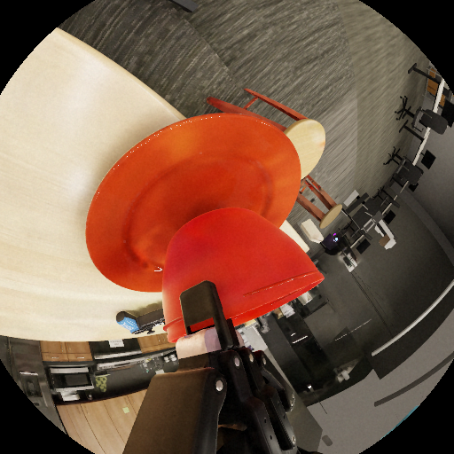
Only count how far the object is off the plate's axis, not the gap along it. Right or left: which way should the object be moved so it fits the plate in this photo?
left
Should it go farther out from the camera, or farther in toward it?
Farther out from the camera, 12.6 mm.
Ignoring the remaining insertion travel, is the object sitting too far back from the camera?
No.
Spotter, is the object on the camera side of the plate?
Yes
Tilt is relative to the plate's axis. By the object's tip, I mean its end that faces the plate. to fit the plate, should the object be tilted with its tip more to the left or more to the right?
left
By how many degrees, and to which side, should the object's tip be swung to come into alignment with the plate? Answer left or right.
8 degrees, left
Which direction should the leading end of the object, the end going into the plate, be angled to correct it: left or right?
left
